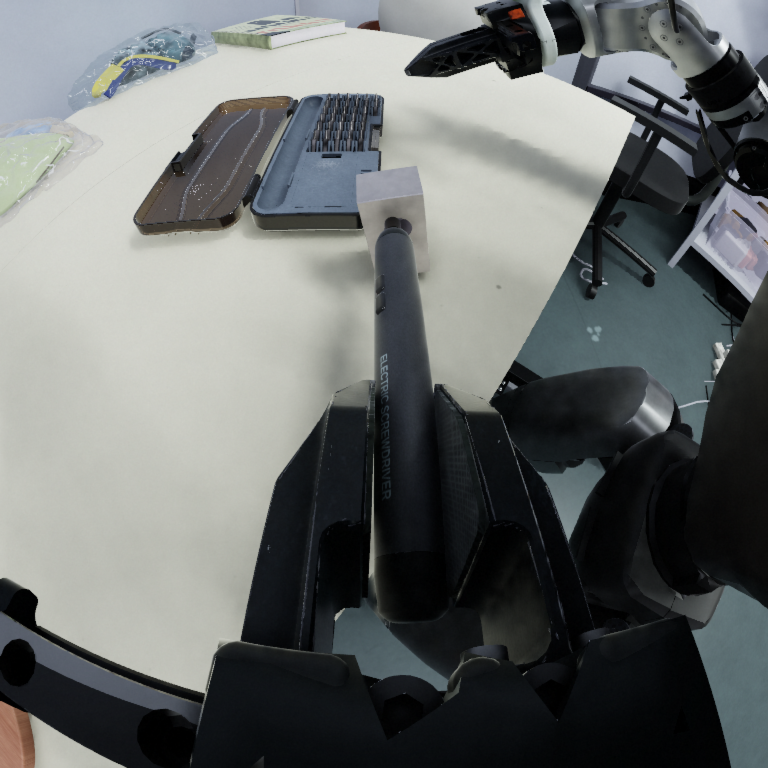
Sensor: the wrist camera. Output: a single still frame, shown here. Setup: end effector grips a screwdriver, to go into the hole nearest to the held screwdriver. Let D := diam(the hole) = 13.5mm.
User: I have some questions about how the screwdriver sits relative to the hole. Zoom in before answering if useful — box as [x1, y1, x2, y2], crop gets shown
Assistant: [350, 170, 450, 270]
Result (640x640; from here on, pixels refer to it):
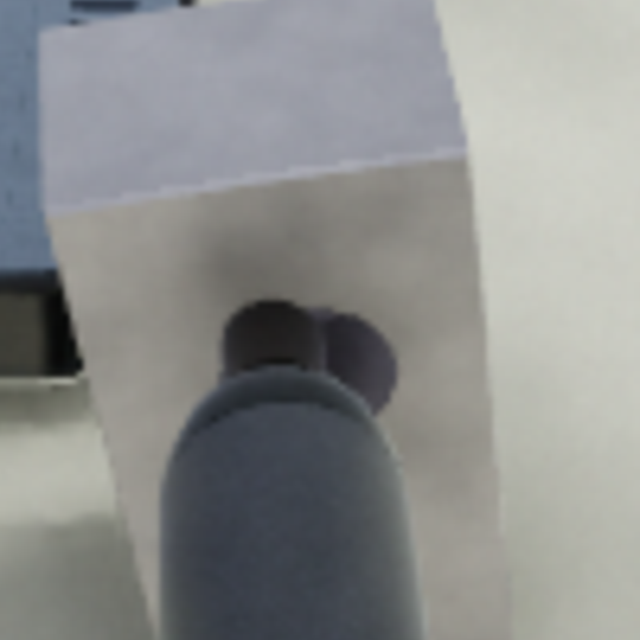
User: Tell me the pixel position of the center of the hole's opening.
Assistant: [308, 377]
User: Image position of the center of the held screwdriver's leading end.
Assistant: [272, 342]
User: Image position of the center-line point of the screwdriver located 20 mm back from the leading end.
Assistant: [281, 476]
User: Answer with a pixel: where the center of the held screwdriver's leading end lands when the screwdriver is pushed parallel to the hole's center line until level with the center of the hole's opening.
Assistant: [270, 326]
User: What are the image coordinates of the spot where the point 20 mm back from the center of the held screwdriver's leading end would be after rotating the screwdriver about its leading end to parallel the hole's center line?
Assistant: [293, 528]
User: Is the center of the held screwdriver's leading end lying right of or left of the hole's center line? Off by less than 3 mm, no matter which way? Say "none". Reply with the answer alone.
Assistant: none
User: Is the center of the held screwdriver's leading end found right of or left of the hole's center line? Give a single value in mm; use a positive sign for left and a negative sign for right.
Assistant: 2
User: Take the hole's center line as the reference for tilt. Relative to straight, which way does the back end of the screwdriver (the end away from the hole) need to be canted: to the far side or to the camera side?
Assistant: Far side
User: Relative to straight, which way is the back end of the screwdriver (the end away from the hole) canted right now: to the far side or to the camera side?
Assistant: Camera side
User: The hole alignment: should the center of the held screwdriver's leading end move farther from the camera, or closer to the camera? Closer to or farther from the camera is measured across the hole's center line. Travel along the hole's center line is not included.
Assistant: Farther
